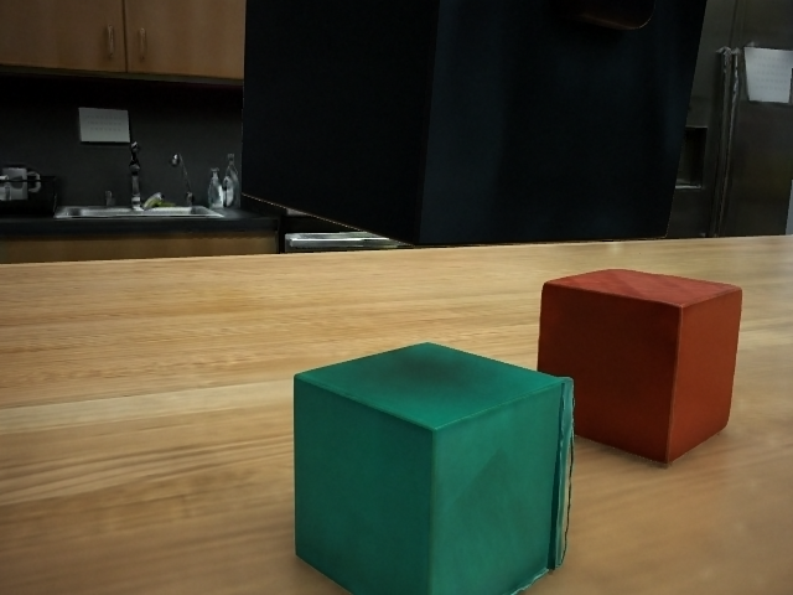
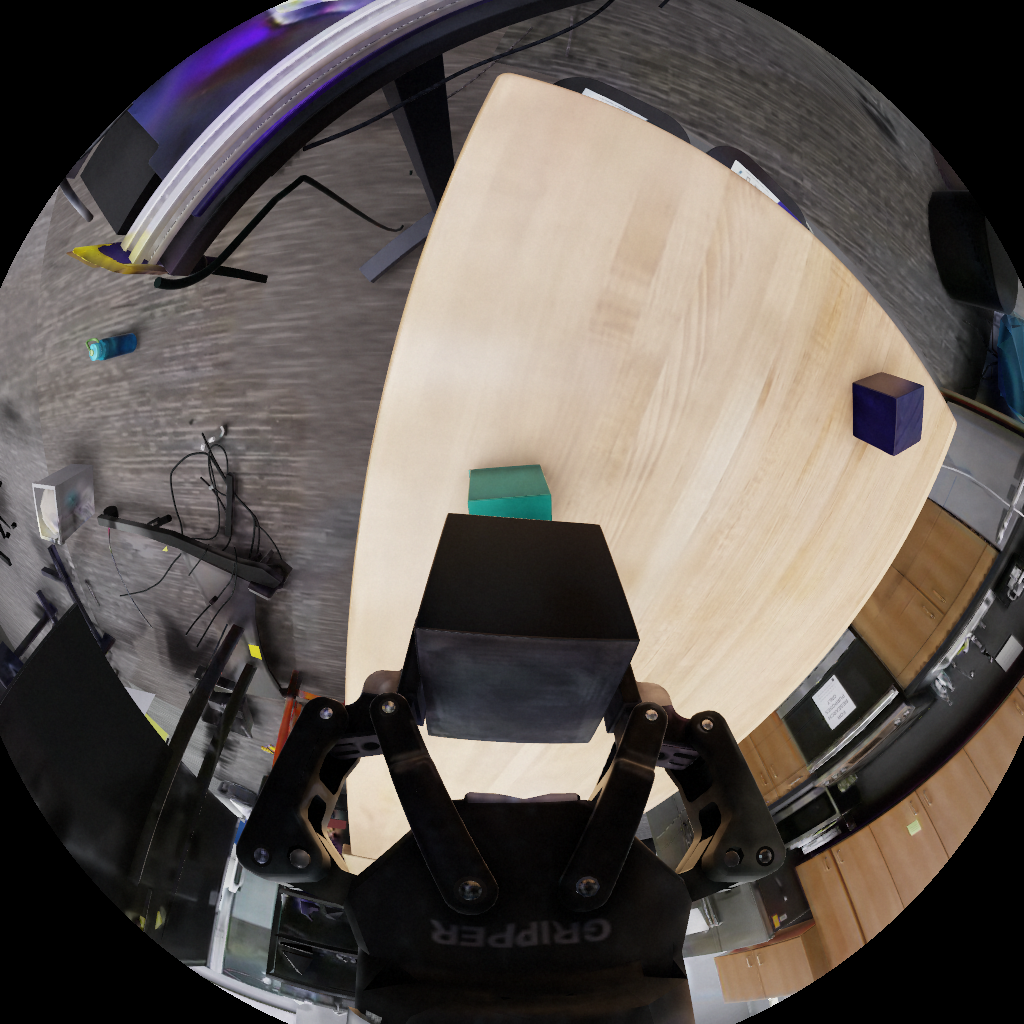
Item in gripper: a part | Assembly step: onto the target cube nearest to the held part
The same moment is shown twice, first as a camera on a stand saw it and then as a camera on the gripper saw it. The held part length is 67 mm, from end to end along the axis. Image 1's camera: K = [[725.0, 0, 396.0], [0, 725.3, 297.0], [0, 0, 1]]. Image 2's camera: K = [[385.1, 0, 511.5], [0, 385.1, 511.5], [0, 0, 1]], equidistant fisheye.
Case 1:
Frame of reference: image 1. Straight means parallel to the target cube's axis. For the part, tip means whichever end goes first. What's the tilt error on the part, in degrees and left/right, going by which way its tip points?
4° left
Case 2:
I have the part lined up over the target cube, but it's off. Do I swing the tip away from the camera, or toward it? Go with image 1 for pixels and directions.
Toward the camera.
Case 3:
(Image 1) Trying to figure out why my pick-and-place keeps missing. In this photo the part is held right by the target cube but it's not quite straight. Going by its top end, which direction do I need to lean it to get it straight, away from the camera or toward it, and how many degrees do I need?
Away from the camera, 2°
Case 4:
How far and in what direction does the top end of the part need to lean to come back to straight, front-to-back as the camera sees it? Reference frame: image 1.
2° away from the camera
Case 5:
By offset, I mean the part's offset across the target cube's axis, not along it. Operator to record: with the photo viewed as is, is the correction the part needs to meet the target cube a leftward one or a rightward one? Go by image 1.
Leftward
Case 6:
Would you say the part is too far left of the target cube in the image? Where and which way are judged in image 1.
No
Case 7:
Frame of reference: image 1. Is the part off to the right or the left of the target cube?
It's off to the right.
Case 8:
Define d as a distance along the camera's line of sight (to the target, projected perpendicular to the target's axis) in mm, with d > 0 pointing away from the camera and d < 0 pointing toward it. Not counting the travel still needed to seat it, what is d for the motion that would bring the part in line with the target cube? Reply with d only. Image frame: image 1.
-1.8
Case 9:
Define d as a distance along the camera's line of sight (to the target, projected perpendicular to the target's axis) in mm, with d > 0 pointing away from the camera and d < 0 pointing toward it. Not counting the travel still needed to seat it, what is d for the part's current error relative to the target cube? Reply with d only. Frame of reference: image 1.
1.8
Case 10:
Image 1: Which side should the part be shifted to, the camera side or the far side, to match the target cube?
The camera side, 1.8 mm.
